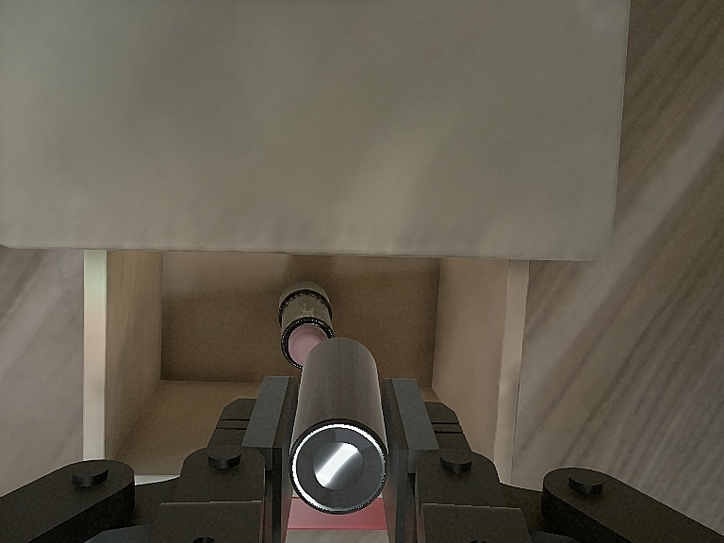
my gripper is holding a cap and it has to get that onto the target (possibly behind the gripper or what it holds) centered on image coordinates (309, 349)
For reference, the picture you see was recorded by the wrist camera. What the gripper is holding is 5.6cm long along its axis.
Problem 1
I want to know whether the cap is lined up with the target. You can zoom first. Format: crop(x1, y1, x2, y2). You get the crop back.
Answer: crop(280, 310, 420, 450)
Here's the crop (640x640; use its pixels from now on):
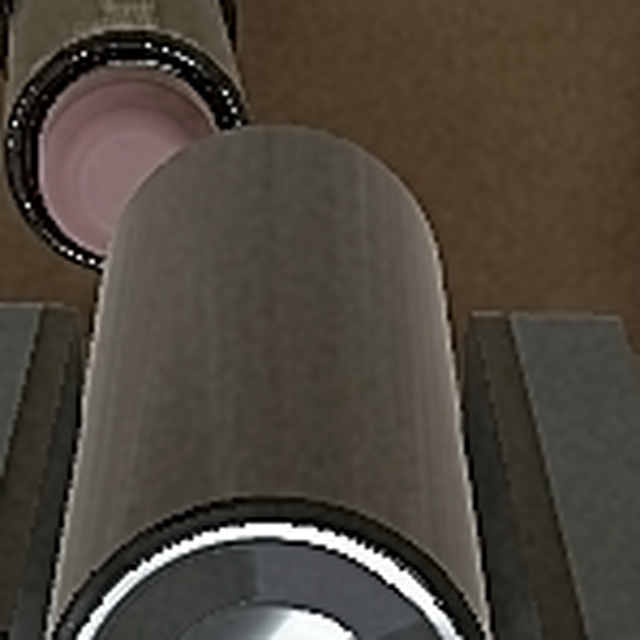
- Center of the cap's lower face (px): [272, 289]
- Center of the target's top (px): [132, 180]
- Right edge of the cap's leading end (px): [441, 288]
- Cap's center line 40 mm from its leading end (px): [270, 567]
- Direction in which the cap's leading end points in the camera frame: [-0.03, -0.17, 0.99]

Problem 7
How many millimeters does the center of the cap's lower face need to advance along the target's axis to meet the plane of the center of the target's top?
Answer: Unclear when looking along the axis: probably 9 to 31 mm. A look from the side would help.
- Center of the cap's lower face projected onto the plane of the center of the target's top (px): [247, 183]

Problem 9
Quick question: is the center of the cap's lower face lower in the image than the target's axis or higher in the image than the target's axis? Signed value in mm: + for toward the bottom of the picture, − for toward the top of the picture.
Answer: +0.4

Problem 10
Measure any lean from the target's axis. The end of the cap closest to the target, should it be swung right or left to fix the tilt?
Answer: It should be swung left.

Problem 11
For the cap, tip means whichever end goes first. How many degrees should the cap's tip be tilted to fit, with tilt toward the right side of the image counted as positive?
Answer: -4°

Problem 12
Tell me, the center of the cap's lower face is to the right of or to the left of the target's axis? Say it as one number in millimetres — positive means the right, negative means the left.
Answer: +7.2

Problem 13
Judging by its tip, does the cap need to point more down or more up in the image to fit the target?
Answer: down
